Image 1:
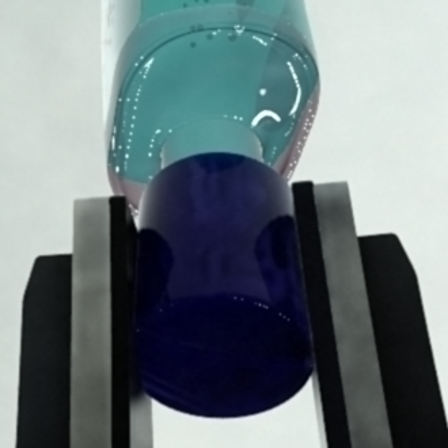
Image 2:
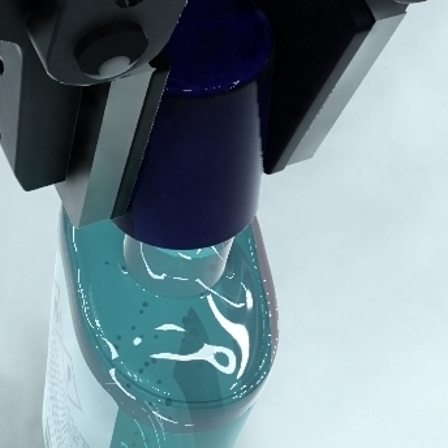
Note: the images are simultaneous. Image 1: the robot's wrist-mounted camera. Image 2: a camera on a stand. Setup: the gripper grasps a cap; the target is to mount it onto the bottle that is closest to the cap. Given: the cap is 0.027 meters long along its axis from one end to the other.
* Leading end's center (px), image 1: [217, 211]
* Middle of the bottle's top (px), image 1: [210, 153]
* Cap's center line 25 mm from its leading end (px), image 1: [219, 350]
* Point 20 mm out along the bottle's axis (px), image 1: [221, 265]
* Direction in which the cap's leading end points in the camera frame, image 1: [0.06, -0.60, 0.80]
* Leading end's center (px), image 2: [181, 192]
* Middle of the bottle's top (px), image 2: [174, 254]
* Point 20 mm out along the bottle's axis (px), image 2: [194, 173]
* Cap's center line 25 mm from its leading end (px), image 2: [179, 43]
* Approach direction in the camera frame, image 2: [-0.27, 0.44, 0.86]
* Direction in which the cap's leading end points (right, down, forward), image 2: [-0.12, 0.58, 0.80]
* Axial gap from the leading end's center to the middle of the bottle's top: 1.2 cm
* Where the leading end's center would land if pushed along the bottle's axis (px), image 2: [169, 241]
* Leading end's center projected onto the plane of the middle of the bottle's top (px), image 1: [210, 143]

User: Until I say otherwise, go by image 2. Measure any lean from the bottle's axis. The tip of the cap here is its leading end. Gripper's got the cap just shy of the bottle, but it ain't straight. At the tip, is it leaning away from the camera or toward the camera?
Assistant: Toward

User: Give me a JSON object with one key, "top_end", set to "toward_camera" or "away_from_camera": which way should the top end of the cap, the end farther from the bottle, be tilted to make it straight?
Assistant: {"top_end": "toward_camera"}

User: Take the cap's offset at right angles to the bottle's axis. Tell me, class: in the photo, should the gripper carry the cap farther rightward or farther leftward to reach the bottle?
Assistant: It should carry it farther rightward.

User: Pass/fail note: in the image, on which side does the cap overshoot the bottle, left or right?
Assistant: Left

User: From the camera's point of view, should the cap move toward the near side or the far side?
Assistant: Toward the near side.

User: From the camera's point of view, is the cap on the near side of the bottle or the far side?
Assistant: The far side.

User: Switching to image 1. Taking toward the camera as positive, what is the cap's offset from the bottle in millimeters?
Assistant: 2 mm

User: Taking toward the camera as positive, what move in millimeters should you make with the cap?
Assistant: -2 mm
